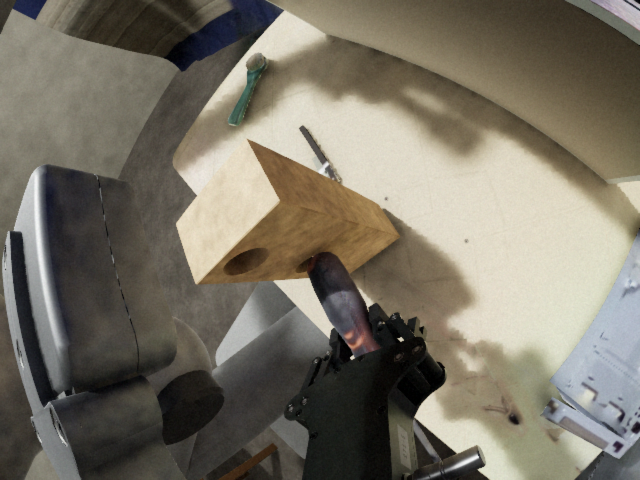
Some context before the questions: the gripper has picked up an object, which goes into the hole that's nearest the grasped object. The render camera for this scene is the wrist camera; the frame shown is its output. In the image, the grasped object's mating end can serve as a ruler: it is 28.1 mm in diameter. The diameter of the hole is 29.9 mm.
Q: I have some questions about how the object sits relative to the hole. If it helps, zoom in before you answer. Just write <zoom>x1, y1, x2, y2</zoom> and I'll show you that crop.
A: <zoom>250, 220, 420, 390</zoom>
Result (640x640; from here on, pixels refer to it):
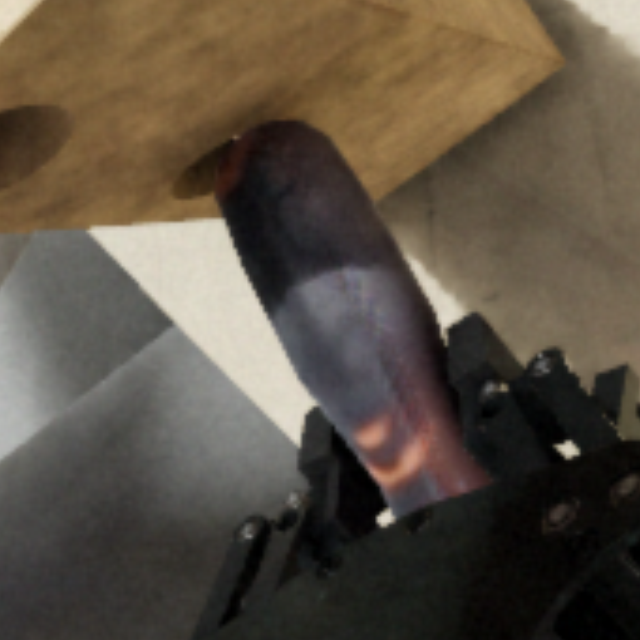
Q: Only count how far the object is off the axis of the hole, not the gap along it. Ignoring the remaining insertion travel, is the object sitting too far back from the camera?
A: No.
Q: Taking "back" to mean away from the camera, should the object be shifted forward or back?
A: back
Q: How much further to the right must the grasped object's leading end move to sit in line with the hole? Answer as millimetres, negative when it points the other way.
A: -6.0
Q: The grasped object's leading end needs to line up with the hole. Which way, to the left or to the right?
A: Left
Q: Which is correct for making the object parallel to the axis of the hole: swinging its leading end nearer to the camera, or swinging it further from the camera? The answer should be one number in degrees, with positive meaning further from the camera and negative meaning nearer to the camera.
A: -1
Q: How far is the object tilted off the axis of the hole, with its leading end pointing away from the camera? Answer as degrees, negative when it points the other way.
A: 1
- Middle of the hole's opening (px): [235, 161]
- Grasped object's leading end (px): [253, 133]
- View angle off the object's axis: 71°
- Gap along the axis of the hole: 0.9 mm
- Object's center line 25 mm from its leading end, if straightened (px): [314, 242]
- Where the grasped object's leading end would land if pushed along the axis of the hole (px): [250, 129]
